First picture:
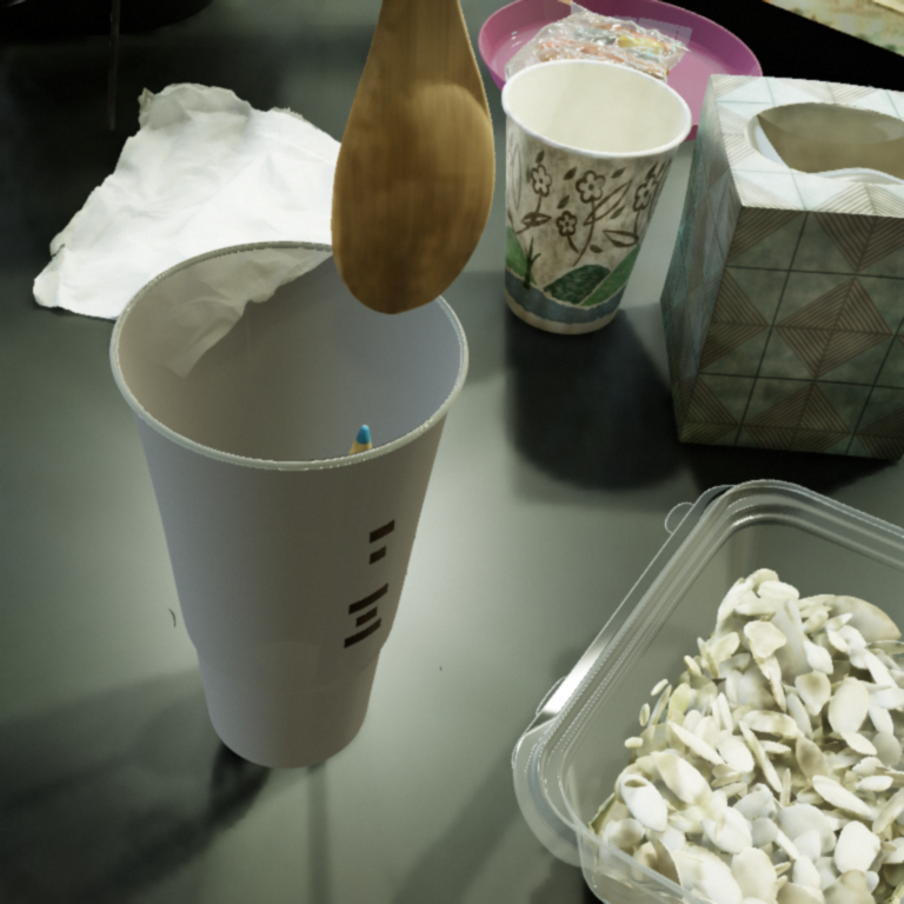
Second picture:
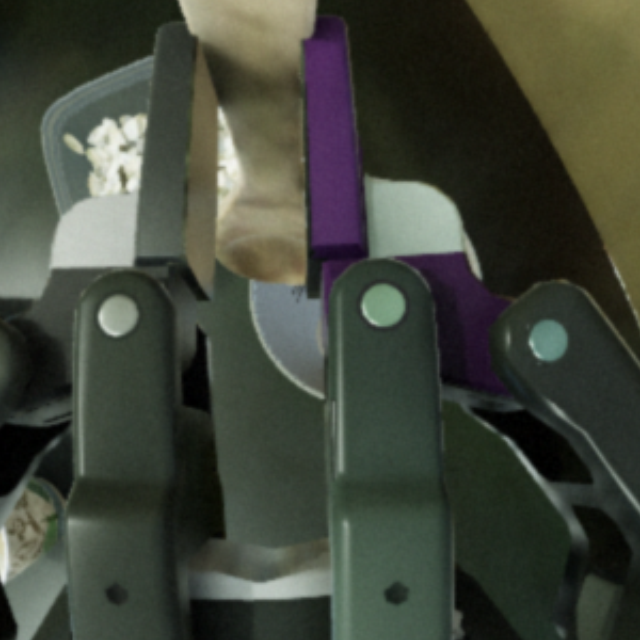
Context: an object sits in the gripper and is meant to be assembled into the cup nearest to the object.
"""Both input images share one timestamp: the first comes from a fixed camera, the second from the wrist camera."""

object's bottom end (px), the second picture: (282, 277)
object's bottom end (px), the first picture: (408, 306)

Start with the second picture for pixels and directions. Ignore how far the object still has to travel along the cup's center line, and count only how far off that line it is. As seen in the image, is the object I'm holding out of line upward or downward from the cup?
upward

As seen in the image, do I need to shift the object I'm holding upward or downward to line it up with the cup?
downward
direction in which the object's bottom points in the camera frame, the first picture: [-0.03, 0.70, 0.71]
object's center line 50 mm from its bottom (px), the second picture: (277, 248)
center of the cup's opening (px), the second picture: (367, 288)
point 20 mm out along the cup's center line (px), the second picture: (369, 278)
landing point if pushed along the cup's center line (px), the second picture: (282, 278)

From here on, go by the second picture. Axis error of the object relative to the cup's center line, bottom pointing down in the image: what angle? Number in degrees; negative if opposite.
-1
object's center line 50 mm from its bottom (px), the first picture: (408, 155)

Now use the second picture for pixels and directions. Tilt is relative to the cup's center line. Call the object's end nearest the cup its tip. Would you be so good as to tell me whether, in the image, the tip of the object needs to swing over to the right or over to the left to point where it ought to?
It needs to swing 4° over to the right.

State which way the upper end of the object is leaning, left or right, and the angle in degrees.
Right, 4 degrees
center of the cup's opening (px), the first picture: (292, 341)
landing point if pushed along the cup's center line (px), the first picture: (407, 314)
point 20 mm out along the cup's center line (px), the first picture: (292, 283)

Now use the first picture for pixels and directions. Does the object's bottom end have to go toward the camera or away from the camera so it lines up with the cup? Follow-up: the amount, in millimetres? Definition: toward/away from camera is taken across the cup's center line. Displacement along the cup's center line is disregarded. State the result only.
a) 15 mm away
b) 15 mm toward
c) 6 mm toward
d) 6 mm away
b

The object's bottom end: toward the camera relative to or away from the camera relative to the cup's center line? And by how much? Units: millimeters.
away, 15 mm

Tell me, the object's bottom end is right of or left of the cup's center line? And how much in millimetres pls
right, 32 mm
